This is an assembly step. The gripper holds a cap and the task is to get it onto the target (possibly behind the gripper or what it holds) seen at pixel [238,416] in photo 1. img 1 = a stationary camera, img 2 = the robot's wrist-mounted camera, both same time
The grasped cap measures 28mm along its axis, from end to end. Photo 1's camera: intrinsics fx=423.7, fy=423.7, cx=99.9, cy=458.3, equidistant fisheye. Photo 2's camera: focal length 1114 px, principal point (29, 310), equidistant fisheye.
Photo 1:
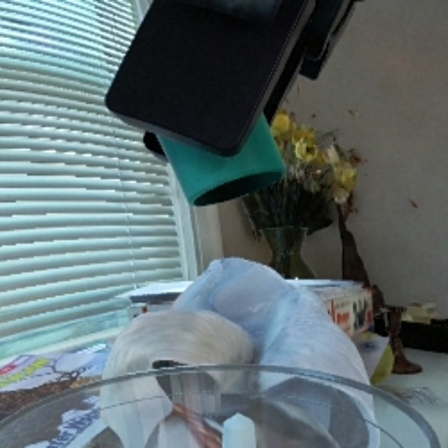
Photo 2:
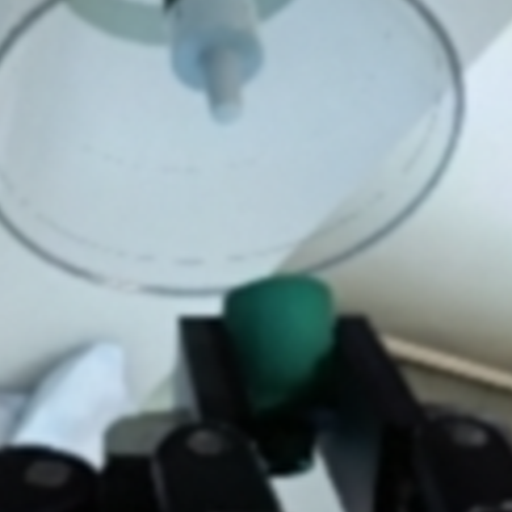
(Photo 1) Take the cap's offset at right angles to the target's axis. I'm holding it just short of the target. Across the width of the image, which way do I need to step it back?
To the left.
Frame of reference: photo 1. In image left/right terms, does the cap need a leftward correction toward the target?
Yes
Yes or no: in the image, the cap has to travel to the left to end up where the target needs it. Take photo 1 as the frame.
Yes
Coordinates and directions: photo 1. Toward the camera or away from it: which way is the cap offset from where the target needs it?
Toward
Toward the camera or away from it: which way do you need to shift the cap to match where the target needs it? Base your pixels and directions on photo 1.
Away
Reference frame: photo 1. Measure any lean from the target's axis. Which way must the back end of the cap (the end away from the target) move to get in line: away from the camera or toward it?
Toward it
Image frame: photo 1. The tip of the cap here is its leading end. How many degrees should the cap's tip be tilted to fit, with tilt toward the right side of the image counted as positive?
-13°
